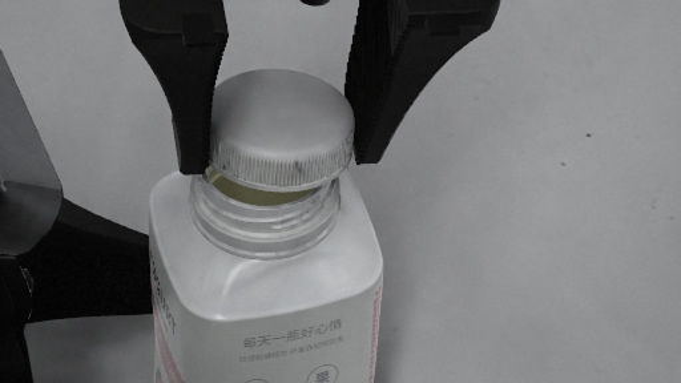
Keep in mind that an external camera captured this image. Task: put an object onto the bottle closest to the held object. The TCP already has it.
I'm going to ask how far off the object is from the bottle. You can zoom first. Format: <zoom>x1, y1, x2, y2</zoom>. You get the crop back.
<zoom>70, 0, 370, 300</zoom>
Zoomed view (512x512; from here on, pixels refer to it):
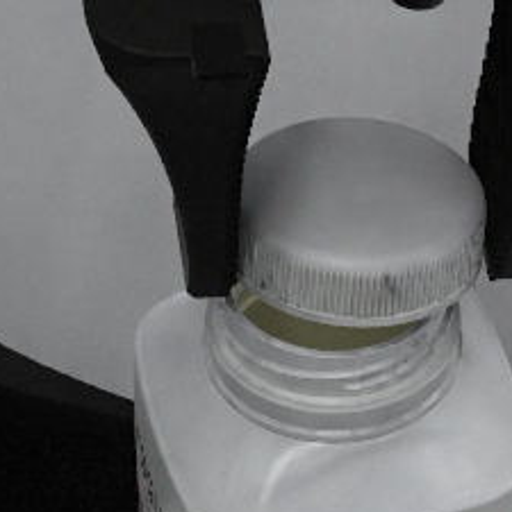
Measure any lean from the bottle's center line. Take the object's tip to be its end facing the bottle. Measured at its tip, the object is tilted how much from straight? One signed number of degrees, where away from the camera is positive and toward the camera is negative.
-9°
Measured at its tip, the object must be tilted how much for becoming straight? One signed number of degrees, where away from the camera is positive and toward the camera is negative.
+9°
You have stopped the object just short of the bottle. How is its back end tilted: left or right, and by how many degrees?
Right, 3°
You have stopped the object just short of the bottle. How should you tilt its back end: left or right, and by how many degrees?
Left, 3°
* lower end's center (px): (352, 247)
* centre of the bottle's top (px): (333, 272)
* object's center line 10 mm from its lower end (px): (356, 194)
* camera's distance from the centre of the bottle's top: 59.1 cm
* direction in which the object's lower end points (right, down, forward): [-0.08, 0.78, 0.62]
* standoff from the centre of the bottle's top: 5.8 mm
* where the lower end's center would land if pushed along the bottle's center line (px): (351, 274)
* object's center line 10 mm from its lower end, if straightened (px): (353, 201)
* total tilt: 9°
